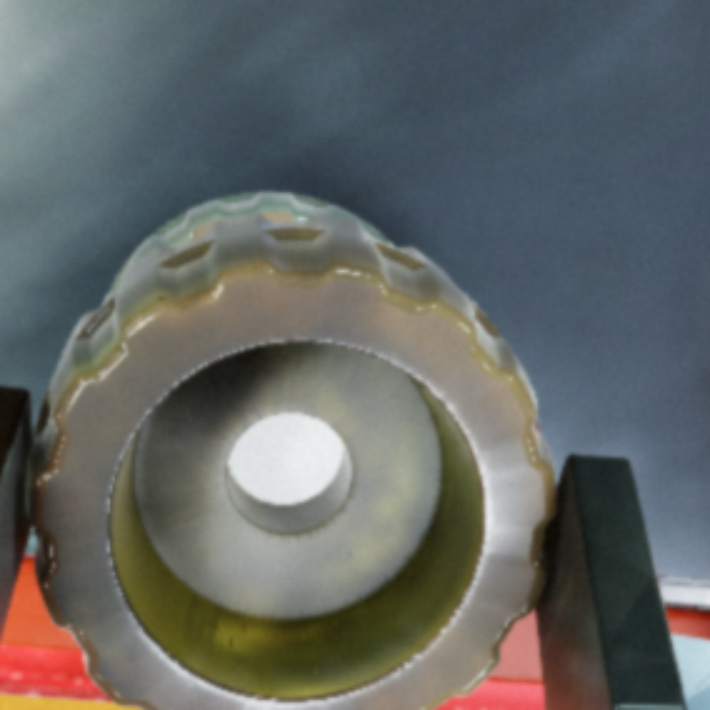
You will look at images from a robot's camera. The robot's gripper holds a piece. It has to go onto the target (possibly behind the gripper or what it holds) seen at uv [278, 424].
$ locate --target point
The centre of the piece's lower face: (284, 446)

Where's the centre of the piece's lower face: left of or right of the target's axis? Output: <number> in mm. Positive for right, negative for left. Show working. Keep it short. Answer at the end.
Leading end at (284, 446), target at (278, 424)
Gap along the axis ≈ 3.2 mm
Pushed straight on, it lands at (283, 441)
Its miss has a component of 4.6 px right
Scale that way ≈ 7.56 px/mm
Offset = 4.6 / 7.56 = 0.6 mm
=> 0.6
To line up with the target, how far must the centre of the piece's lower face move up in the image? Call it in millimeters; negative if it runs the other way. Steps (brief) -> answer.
Leading end at (284, 446), target at (278, 424)
Gap along the axis ≈ 3.2 mm
Pushed straight on, it lands at (283, 441)
Its miss has a component of 17.7 px down in the image
Scale that way ≈ 7.44 px/mm
Offset = 17.7 / 7.44 = 2.4 mm
=> 2.4
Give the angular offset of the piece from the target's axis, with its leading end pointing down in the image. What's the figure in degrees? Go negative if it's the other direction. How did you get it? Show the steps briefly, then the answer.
Leading end at (284, 446)
30 mm back along its center line: (298, 520)
If it were straight, that would be at (299, 499)
The difference has a component of 20.8 px down in the image
At about 8.93 px/mm, that's 20.8 / 8.93 = 2.3 mm
Its tail end leans asin(2.3 / 30) = 4° that way, so its leading end points up in the image
=> -4
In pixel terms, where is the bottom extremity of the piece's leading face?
(285, 667)
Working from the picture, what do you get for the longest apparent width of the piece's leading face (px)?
473 px
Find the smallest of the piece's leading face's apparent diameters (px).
452 px
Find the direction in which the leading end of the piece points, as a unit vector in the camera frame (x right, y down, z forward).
[-0.11, -0.19, 0.97]
